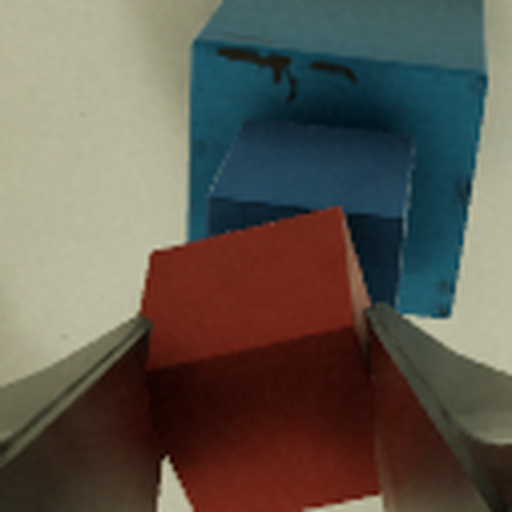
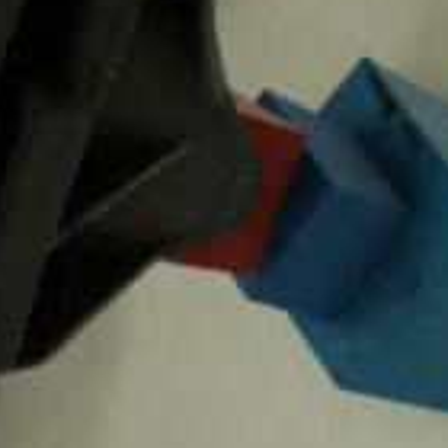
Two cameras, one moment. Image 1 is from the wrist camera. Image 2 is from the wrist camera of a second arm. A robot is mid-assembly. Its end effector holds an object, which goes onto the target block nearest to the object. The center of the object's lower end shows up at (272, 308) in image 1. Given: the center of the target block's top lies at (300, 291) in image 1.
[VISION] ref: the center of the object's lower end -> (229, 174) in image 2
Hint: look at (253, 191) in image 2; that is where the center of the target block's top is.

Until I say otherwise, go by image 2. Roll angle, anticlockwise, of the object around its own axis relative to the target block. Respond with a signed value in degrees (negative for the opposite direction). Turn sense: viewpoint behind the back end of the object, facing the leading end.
+18
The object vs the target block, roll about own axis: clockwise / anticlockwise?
Anticlockwise
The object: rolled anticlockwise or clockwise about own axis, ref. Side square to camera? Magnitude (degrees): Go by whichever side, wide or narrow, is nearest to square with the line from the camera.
Clockwise, 14°
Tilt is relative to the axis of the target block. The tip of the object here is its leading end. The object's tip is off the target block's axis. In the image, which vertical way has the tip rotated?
Up
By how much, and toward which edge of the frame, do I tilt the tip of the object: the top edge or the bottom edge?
5° toward the bottom edge
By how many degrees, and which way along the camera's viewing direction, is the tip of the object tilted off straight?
9° away from the camera
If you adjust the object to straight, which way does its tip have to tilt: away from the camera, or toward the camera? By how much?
Toward the camera, 9 degrees
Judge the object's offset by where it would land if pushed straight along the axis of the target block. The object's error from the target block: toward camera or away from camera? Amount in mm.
Away from camera, 3 mm.
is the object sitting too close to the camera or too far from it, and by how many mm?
too far from the camera, 3 mm
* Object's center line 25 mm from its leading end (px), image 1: (272, 418)
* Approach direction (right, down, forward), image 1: [0.14, -0.35, 0.93]
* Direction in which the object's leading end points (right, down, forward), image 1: [-0.03, -0.36, 0.93]
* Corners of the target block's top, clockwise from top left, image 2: (264, 85), (333, 185), (245, 301), (179, 197)
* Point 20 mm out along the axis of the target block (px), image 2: (187, 164)
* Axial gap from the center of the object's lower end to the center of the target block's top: 0.005 m
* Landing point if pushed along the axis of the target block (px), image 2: (245, 181)
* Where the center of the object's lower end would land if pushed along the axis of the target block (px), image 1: (277, 289)
